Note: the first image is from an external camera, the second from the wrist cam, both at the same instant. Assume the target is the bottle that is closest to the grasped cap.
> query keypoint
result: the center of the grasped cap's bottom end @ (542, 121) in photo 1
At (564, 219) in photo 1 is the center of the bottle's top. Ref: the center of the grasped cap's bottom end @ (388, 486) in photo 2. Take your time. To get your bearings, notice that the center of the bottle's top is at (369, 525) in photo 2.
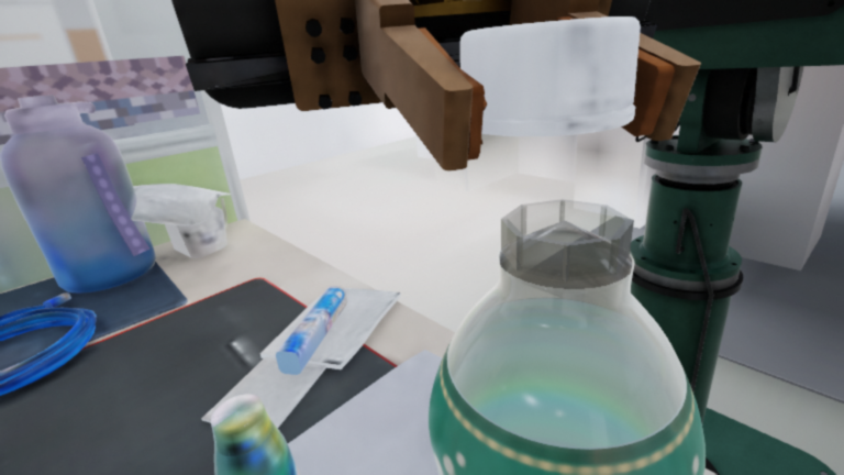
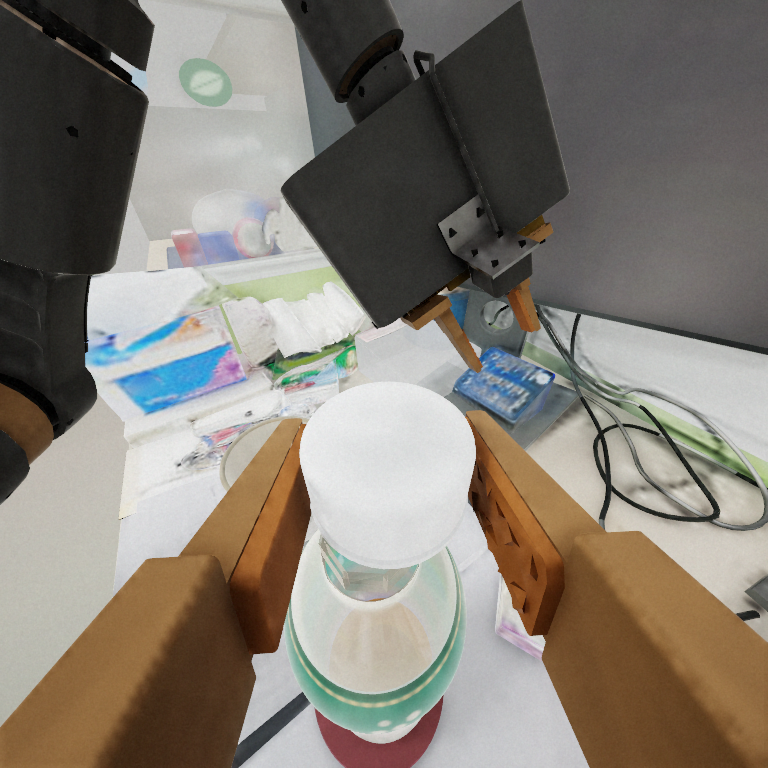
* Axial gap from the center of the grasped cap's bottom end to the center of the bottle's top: 19.6 mm
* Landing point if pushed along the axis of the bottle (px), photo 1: (540, 220)

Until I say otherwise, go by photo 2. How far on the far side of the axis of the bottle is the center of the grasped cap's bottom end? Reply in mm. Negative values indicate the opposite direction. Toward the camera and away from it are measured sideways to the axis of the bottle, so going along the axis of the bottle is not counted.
-1.9

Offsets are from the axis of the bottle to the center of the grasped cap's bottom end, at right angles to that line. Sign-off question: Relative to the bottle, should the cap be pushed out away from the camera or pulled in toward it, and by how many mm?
Out away from the camera, 1.9 mm
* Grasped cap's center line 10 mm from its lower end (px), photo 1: (544, 63)
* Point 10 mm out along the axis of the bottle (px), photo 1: (567, 170)

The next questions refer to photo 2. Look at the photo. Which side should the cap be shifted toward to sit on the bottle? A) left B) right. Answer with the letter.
A

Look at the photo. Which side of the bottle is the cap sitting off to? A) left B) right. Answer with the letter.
B
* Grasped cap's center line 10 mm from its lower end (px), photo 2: (387, 454)
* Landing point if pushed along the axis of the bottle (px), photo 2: (388, 532)
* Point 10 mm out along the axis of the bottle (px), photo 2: (367, 503)

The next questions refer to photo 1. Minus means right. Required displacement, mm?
-4.8 mm

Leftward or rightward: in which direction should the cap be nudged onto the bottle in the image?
Rightward
